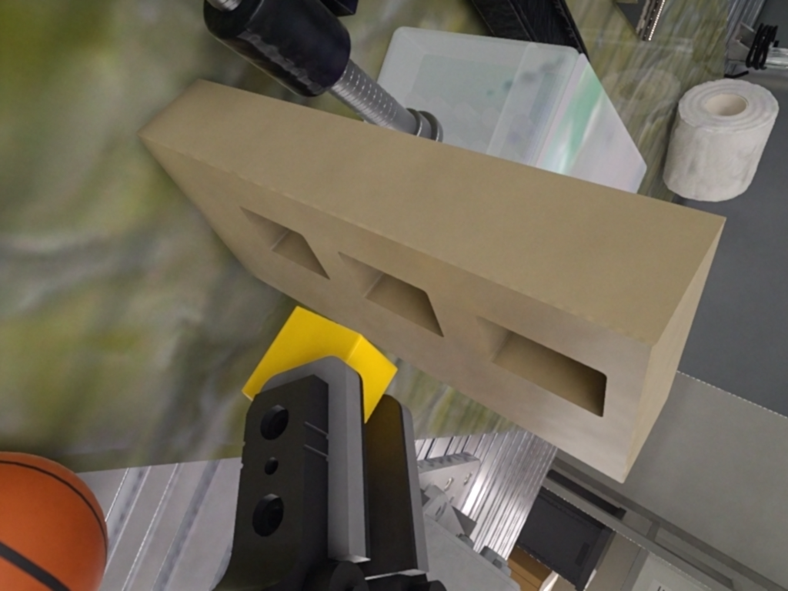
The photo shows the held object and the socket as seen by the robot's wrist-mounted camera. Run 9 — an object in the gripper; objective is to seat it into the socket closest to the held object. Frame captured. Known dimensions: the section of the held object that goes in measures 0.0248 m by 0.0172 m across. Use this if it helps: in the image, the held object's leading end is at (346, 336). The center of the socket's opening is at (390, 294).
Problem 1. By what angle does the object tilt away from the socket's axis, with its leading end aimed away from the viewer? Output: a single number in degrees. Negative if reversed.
-4
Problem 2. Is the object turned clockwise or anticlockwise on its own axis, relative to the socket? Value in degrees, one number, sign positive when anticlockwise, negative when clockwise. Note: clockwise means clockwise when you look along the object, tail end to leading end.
10
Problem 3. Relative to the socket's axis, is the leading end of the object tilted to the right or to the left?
left
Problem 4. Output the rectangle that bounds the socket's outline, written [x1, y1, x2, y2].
[336, 250, 444, 338]
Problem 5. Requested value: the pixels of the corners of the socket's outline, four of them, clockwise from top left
(336, 250), (426, 291), (444, 338), (362, 296)
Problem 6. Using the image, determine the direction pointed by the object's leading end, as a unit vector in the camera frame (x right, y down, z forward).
[0.52, -0.81, 0.26]
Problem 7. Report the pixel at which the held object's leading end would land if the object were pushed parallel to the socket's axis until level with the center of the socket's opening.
(385, 288)
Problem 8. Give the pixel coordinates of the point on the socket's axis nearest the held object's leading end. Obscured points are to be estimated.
(352, 342)
